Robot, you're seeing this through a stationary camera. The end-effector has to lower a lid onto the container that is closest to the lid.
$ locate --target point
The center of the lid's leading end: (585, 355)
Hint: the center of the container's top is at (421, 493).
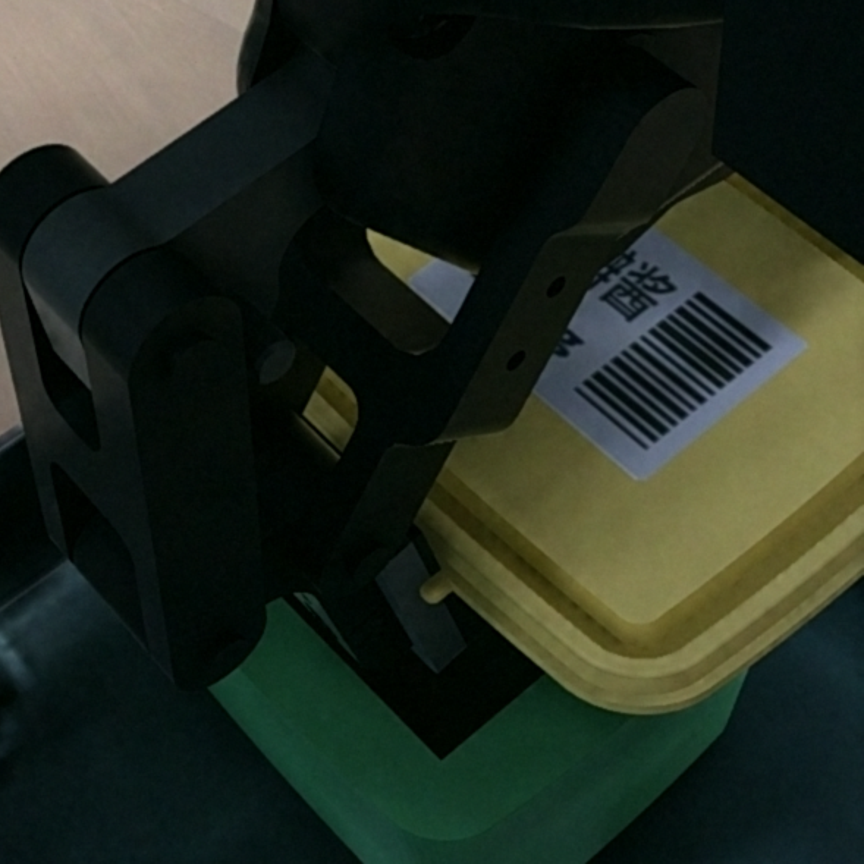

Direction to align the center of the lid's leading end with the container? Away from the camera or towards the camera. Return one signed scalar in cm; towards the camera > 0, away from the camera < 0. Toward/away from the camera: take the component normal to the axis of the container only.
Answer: 0.69
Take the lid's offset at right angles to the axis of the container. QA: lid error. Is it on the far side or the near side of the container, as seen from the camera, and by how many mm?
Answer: Far side, 6.9 mm
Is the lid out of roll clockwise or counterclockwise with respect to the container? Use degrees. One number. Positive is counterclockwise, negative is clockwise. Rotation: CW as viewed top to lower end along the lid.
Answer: 1
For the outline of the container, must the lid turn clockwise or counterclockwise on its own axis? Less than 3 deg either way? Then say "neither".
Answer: neither
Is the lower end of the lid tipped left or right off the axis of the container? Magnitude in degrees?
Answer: 0 deg
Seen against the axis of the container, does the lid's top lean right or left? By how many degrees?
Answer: 0 deg
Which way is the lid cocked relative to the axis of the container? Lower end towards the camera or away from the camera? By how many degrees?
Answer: 1 deg away
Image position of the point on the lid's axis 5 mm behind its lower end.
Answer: (585, 332)
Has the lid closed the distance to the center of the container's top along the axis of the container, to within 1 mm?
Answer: no
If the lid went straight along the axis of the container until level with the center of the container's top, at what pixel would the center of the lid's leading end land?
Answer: (584, 445)
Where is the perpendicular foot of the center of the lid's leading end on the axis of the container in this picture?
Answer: (412, 406)
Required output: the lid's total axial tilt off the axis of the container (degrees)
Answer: 1
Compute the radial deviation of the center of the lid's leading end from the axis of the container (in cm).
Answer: 2.31
